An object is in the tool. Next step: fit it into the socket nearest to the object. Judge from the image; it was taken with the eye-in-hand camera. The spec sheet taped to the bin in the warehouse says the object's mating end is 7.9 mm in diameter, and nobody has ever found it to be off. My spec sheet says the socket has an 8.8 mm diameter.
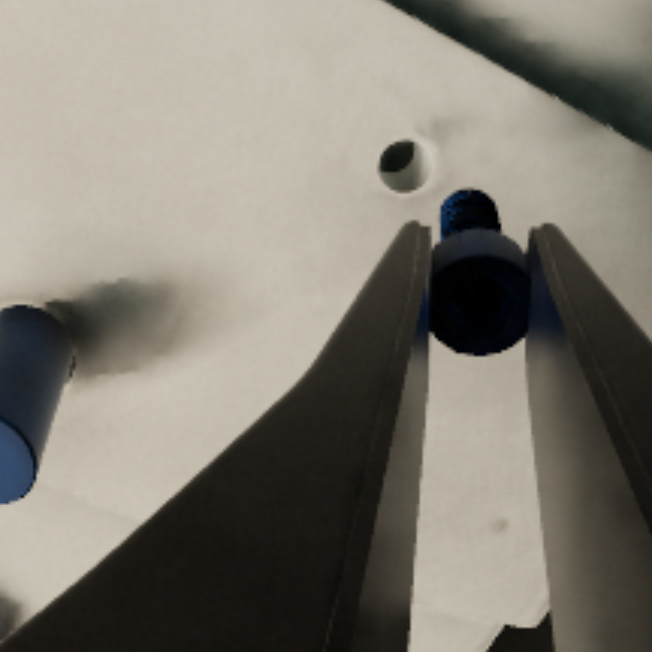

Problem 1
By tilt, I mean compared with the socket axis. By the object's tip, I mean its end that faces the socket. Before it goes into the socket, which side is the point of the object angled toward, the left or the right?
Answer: It's angled toward the right.
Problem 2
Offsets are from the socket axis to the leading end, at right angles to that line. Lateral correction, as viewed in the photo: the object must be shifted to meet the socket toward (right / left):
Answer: Left
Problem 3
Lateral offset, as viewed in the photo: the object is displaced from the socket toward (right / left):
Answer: Right
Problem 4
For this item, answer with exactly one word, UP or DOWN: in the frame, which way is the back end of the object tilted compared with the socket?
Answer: DOWN
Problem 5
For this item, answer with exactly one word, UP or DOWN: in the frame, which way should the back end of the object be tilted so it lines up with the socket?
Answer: UP
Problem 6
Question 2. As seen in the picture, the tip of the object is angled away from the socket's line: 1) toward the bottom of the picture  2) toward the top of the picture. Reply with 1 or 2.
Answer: 2
